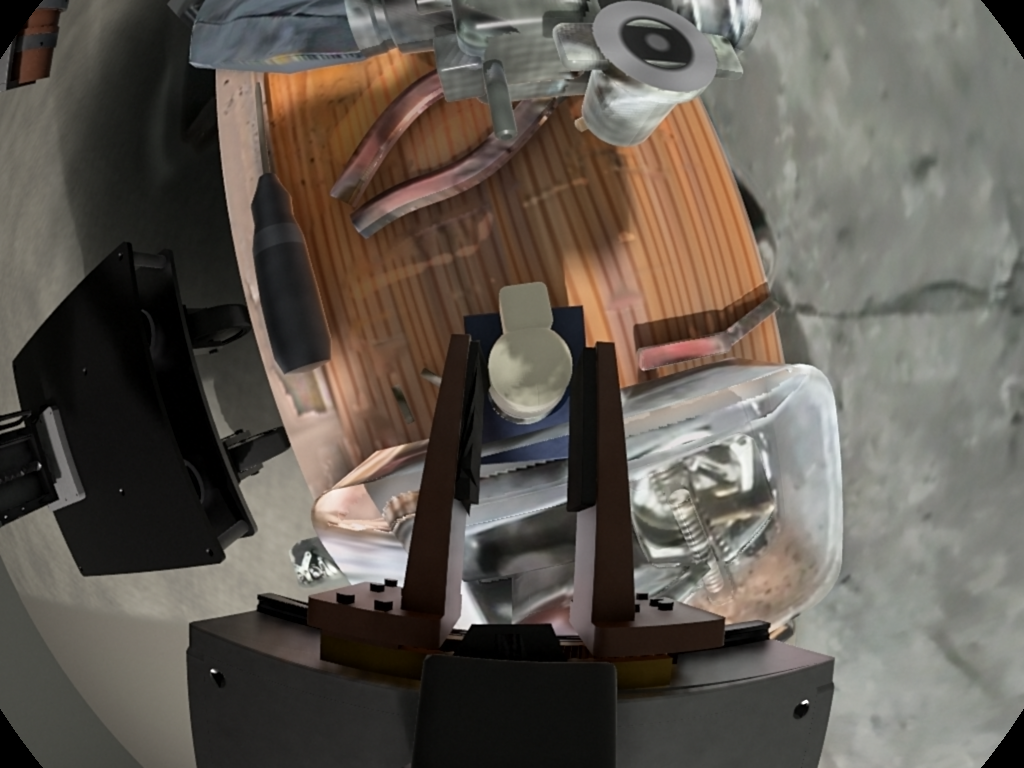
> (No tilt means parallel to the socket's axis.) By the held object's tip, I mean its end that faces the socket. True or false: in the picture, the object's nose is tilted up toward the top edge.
False
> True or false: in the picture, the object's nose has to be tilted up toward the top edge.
True
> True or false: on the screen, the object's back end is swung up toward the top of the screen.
True
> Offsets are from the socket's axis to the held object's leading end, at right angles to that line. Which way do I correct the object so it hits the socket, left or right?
right
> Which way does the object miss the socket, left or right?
left
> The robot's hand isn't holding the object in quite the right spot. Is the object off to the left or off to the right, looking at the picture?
It's off to the left.
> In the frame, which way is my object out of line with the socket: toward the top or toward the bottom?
bottom
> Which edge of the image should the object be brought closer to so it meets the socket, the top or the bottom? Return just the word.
top
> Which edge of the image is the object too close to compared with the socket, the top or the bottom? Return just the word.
bottom
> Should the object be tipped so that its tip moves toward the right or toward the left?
Its tip should move toward the right.
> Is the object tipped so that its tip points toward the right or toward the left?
Its tip points toward the left.
